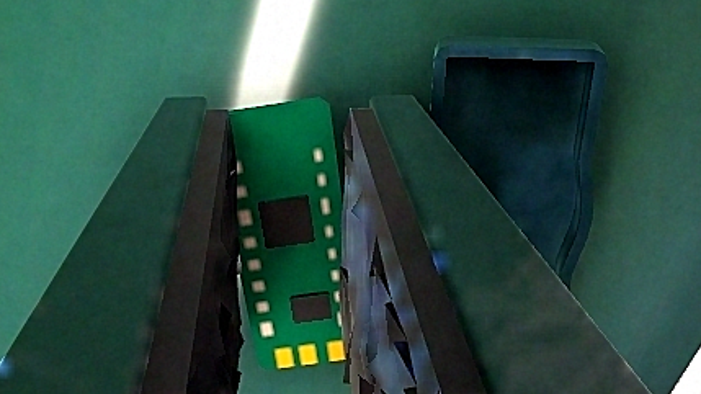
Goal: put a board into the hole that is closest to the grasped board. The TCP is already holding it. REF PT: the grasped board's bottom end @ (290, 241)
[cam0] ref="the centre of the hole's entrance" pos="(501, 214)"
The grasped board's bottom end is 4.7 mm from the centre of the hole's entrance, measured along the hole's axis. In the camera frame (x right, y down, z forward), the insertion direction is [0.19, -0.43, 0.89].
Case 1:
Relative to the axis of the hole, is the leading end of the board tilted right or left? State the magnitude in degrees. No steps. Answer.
12° left
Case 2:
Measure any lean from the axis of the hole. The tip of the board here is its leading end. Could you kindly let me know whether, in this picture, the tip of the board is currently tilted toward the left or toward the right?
The tip is tilted toward the left.
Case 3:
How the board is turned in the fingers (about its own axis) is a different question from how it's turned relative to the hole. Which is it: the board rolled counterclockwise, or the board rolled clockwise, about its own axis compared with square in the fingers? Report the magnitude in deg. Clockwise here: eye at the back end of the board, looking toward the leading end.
8° counterclockwise
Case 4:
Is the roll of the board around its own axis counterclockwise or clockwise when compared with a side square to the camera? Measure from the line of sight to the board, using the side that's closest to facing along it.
counterclockwise
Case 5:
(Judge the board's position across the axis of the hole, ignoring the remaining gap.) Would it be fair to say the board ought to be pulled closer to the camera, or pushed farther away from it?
pulled
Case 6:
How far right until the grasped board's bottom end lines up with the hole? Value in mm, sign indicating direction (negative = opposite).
19.9
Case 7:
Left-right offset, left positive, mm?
19.9 mm
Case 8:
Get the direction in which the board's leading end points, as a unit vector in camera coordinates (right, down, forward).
[-0.02, -0.46, 0.89]
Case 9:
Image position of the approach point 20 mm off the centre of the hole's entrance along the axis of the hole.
(515, 323)
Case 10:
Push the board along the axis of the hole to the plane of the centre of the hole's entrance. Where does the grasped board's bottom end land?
(298, 221)
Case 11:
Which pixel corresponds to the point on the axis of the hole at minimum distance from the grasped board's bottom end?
(503, 235)
